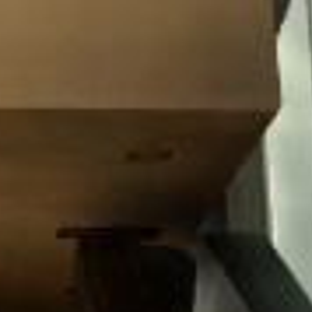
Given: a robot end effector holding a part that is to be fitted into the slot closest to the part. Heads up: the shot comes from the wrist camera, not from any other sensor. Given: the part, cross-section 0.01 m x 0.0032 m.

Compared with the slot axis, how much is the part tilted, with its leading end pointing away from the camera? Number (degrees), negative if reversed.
-1
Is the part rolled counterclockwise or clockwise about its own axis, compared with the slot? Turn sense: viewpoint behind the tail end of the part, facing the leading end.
clockwise
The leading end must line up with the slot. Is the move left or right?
left
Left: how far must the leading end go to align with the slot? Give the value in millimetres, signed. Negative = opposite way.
5.2
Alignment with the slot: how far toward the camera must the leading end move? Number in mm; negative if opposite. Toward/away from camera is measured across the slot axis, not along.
-0.3
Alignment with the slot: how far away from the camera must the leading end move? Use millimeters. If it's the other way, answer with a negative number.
0.3
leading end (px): (156, 247)
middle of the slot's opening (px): (109, 233)
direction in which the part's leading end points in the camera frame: [0.01, -0.93, 0.36]
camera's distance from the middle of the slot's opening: 17.9 cm
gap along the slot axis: 2.0 mm
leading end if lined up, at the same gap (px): (110, 249)
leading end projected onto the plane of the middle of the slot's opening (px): (155, 230)
